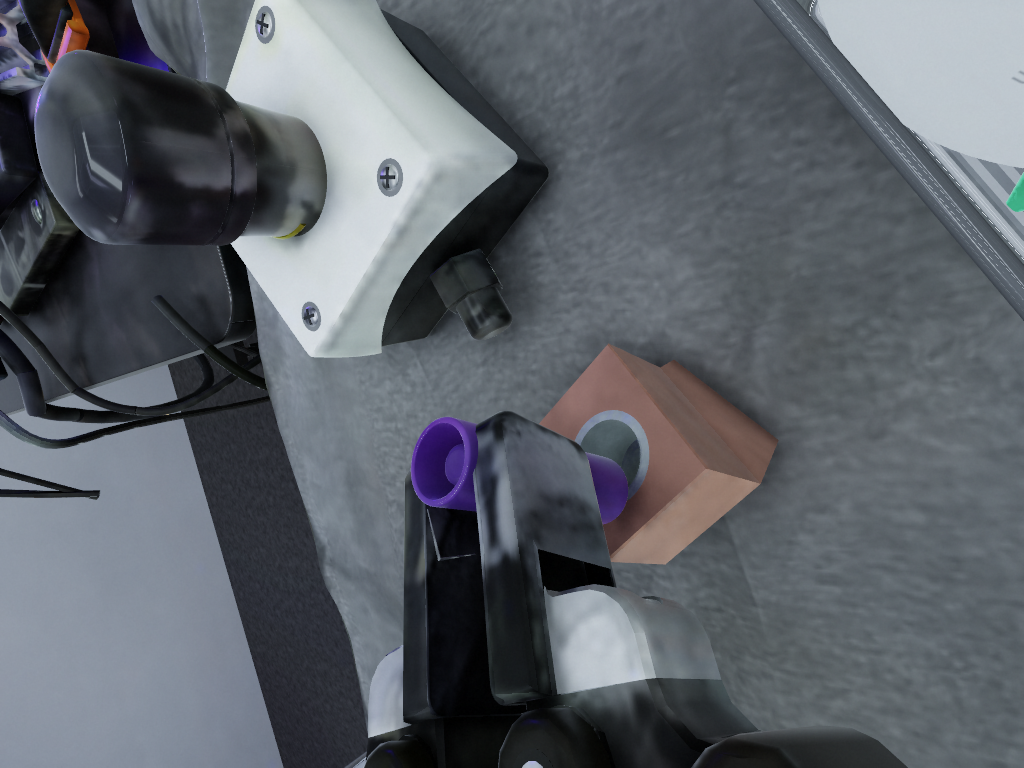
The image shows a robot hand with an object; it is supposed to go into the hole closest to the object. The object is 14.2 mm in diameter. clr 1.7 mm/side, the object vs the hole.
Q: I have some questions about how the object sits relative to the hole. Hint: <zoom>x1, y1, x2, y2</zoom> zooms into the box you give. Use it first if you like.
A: <zoom>370, 300, 730, 660</zoom>
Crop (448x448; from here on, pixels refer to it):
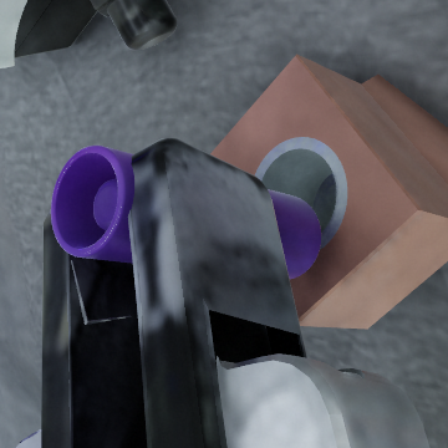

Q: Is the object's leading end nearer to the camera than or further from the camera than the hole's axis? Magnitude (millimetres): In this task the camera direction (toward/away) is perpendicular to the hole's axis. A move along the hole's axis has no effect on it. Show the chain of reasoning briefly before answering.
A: Leading end at (285, 236), hole at (295, 196)
Gap along the axis ≈ 5.3 mm
Pushed straight in, it lands at (304, 240)
Its miss has a component of 17.1 px nearer to the camera
Scale that way ≈ 4.52 px/mm
Offset = 17.1 / 4.52 = 3.8 mm
=> 3.8 mm nearer

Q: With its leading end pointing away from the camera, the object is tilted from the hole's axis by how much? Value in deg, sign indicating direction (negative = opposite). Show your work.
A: If it were straight, the object would be seen about 39° from end-on
It's seen about 33° from end-on
Its back end leans 39 - 33 = 6° nearer to the camera, so its leading end points further from the camera
=> 6
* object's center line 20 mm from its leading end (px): (211, 223)
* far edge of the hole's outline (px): (259, 189)
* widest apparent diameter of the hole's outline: 98 px
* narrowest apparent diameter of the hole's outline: 77 px
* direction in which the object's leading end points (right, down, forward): [0.67, 0.24, 0.70]
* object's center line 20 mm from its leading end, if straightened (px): (202, 221)
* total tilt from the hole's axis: 5 degrees
